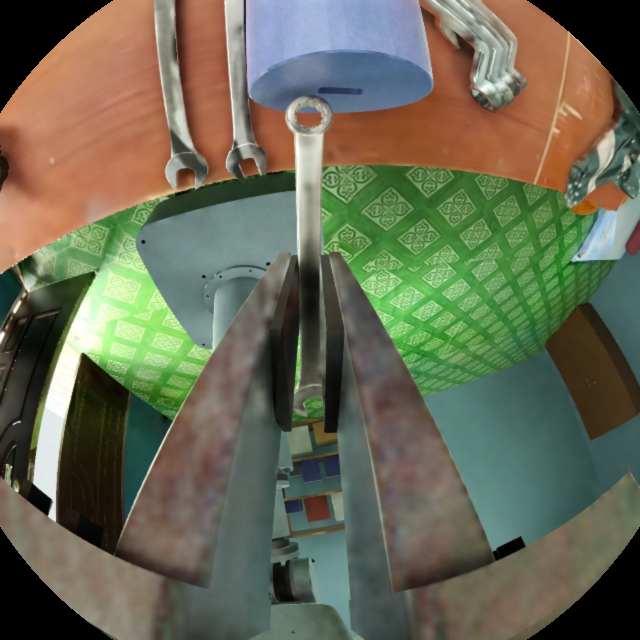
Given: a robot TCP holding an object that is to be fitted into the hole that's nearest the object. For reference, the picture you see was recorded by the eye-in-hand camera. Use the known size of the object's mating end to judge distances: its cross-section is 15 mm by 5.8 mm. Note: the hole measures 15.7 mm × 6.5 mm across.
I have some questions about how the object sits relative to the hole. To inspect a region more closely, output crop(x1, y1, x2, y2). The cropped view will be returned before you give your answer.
crop(240, 20, 490, 270)
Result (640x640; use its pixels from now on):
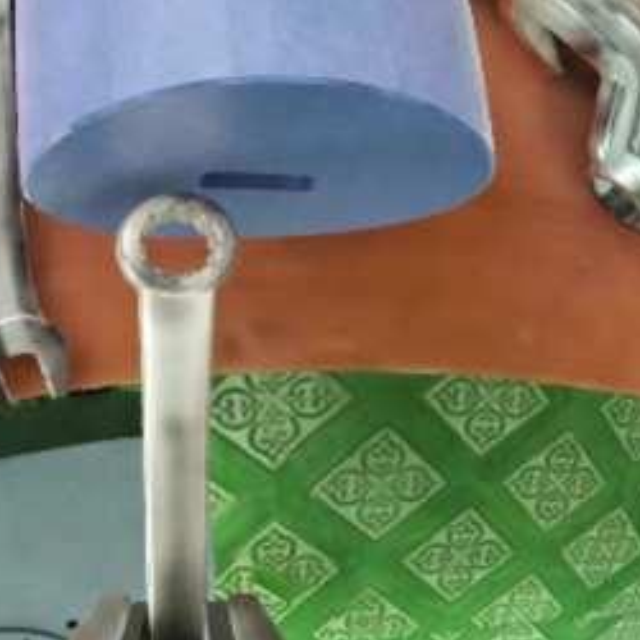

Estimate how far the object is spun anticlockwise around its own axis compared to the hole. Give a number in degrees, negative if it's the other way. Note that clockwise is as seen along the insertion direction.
1.5

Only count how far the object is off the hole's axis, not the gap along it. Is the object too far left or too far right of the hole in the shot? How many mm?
Left, 10.5 mm

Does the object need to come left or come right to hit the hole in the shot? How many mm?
Right, 10.5 mm

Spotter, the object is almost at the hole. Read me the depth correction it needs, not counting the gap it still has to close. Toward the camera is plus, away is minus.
-4.2 mm
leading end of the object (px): [177, 195]
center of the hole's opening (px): [258, 181]
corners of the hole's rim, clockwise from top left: [203, 171], [324, 177], [308, 192], [195, 188]
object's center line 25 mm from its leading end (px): [177, 374]
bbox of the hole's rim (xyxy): [195, 171, 324, 192]
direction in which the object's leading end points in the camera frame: [0.00, -0.88, -0.47]
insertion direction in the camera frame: [-0.06, -0.87, -0.48]
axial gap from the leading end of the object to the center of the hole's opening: 3.0 mm
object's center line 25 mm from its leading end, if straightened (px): [190, 374]
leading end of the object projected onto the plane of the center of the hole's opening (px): [175, 175]
